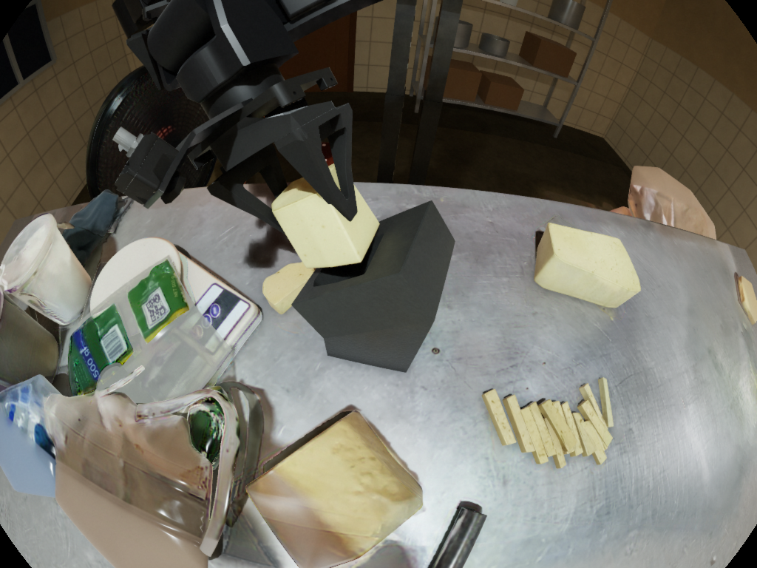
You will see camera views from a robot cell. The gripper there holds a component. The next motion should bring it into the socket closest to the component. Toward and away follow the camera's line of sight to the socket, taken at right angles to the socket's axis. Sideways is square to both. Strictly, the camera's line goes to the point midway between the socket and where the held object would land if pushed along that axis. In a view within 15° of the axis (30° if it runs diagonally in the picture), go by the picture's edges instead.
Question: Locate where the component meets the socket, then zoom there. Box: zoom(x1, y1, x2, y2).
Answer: zoom(250, 150, 420, 320)
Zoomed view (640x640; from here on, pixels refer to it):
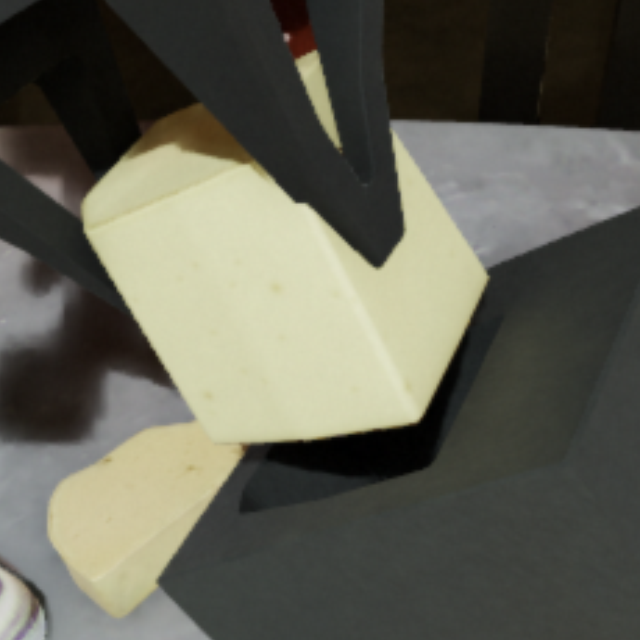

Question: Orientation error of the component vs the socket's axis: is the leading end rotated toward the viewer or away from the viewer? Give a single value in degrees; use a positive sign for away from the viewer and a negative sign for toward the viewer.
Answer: 7

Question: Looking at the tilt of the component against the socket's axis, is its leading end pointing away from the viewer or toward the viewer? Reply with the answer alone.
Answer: away

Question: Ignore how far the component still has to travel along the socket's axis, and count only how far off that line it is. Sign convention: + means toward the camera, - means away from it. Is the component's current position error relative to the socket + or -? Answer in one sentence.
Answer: The error is -.

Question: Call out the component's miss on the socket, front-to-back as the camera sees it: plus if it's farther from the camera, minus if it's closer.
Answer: +7.4 mm

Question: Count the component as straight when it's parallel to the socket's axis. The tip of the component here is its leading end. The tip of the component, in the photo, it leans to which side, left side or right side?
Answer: left
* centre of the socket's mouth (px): (360, 423)
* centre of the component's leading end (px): (341, 370)
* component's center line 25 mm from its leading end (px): (283, 275)
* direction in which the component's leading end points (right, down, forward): [0.42, 0.72, 0.55]
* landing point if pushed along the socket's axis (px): (367, 403)
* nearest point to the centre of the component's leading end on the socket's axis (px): (334, 389)
